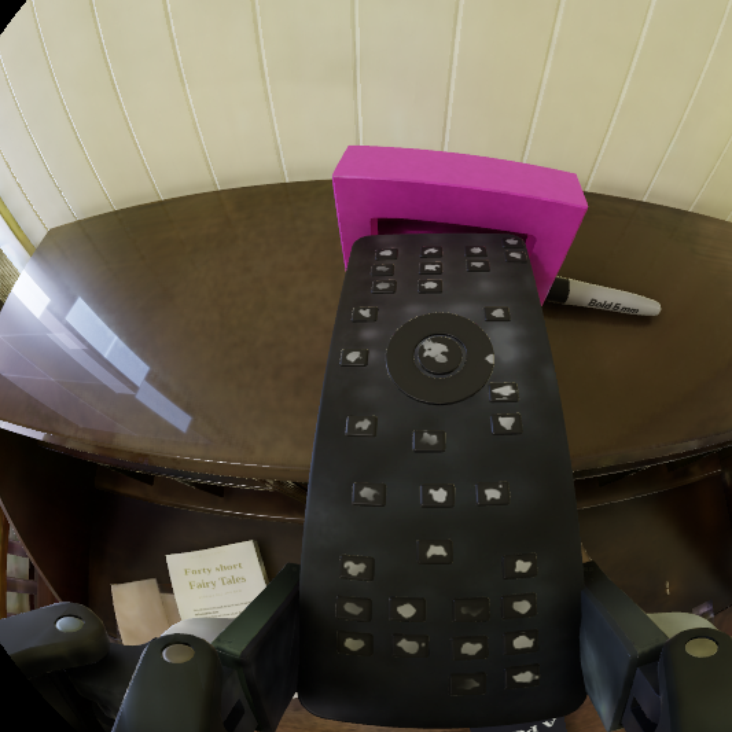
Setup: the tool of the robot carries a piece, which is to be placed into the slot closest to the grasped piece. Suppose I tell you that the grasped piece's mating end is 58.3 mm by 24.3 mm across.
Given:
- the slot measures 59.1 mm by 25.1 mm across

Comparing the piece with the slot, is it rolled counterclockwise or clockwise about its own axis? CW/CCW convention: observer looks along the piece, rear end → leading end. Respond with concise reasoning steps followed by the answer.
Across its leading end, its midline runs from [364, 258] to [513, 256]
Matched to the slot, that would run from [363, 252] to [512, 261]
So it's rolled about 5° counterclockwise
Answer: counterclockwise

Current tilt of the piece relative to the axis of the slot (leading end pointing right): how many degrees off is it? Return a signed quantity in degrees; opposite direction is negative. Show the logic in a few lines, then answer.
Leading end at [439, 256]
50 mm back along its center line: [440, 379]
If it were straight, that would be at [425, 383]
The difference has a component of 14.5 px right
At about 3.63 px/mm, that's 14.5 / 3.63 = 4.0 mm
Its rear end leans asin(4.0 / 50) = 5° that way, so its leading end points left
Answer: -5

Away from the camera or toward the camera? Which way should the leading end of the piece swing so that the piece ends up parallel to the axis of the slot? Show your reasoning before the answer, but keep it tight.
If it were straight, the piece would be seen about 45° from end-on
It's seen about 41° from end-on
Its rear end leans 45 - 41 = 4° toward the camera, so its leading end points away from the camera
Answer: toward

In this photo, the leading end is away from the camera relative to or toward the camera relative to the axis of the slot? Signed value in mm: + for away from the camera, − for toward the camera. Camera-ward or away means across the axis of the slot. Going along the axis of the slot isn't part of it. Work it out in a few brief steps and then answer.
Leading end at [439, 256], slot at [450, 249]
Gap along the axis ≈ 4.7 mm
Pushed straight in, it lands at [439, 247]
Its miss has a component of 1.4 px toward the camera
Scale that way ≈ 1.97 px/mm
Offset = 1.4 / 1.97 = 0.7 mm
Answer: -0.7
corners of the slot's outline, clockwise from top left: [369, 215], [538, 235], [520, 282], [373, 265]
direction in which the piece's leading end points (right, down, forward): [-0.01, -0.81, 0.58]
